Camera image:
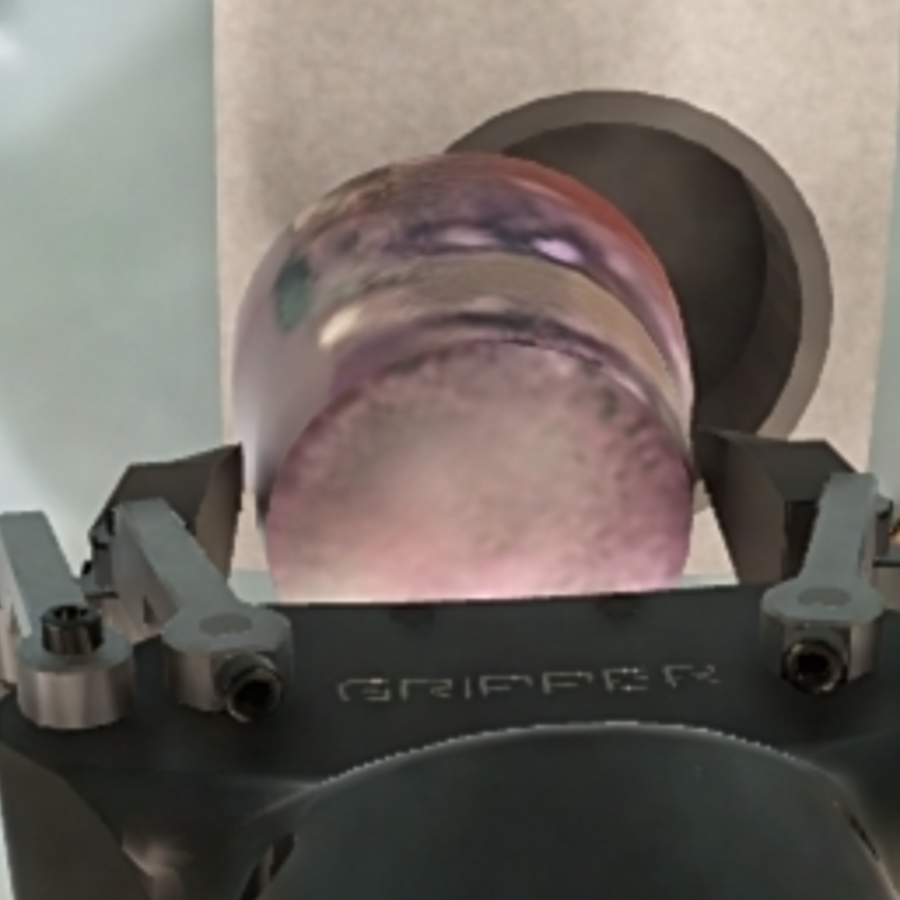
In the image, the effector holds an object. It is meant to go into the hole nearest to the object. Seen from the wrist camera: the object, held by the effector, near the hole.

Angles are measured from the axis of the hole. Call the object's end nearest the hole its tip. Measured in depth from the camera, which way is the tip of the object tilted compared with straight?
Toward the camera
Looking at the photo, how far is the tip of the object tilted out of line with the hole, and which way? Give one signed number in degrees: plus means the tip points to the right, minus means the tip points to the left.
-3°
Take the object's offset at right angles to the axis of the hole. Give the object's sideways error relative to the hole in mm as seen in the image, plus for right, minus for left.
-28.7 mm
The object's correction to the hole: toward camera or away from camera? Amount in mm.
Away from camera, 7.6 mm.
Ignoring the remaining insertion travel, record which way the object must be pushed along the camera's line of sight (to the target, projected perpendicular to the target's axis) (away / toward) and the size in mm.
Away, 7.6 mm
